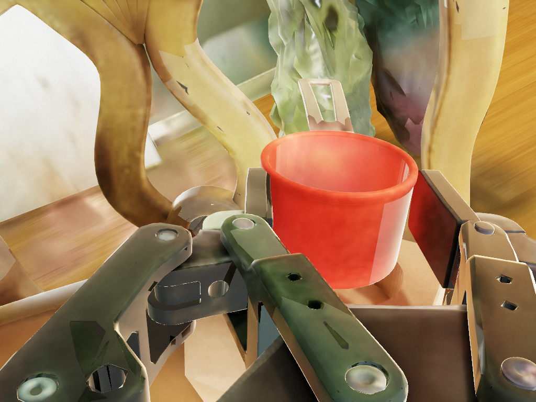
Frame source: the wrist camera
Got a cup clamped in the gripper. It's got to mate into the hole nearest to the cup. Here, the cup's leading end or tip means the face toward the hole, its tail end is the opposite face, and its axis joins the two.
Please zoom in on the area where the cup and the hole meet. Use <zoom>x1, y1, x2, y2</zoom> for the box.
<zoom>170, 60, 440, 330</zoom>
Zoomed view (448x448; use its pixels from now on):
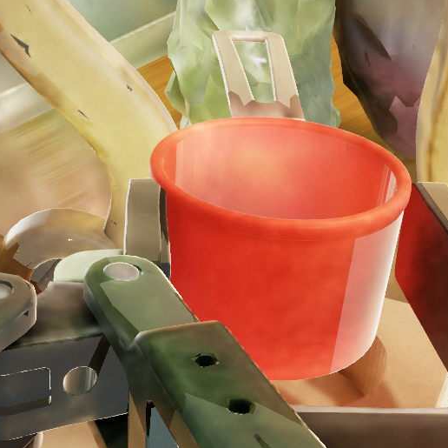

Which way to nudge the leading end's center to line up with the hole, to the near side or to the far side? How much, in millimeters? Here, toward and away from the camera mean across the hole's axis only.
2.2 mm to the near side

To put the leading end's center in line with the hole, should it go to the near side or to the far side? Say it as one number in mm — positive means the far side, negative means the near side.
-2.2

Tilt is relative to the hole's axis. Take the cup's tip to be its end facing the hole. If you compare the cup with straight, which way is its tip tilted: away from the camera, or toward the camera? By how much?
Away from the camera, 5.6 degrees

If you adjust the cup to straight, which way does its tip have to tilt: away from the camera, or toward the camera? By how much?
Toward the camera, 5.6 degrees
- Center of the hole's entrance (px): (269, 342)
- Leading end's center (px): (261, 311)
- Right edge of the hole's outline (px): (388, 358)
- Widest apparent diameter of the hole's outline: 235 px
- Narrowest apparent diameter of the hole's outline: 118 px
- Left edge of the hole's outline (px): (155, 328)
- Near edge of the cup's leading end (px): (253, 381)
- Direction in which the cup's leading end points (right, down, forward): [-0.04, 0.87, 0.48]
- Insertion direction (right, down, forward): [-0.05, 0.92, 0.40]
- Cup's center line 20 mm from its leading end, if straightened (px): (271, 227)
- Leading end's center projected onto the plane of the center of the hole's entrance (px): (259, 336)
